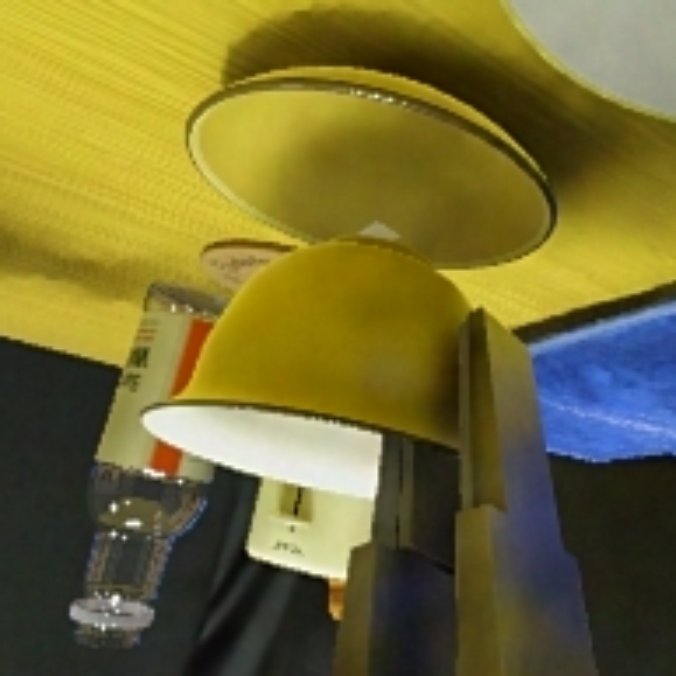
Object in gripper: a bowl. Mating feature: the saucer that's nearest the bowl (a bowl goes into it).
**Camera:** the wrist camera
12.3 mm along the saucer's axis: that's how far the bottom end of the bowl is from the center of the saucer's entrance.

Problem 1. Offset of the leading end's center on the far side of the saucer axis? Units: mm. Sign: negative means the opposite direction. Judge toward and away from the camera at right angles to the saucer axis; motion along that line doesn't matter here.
14.5
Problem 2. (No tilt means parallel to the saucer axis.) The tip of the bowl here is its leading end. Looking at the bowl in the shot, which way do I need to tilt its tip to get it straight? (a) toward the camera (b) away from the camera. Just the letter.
a
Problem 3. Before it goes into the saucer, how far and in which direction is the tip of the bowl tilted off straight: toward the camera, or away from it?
7.5° away from the camera
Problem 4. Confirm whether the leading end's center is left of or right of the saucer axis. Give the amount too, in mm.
right, 5.5 mm
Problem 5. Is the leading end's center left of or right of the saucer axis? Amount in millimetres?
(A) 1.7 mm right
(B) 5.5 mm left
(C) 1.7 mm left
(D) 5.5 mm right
D
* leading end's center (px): (378, 266)
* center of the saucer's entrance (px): (372, 200)
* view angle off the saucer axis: 65.6°
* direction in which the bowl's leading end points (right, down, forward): [0.17, -0.91, 0.39]
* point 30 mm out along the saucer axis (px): (347, 309)
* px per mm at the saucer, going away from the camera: 1.6
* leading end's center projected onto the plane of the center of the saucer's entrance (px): (387, 226)
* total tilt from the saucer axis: 7.5°
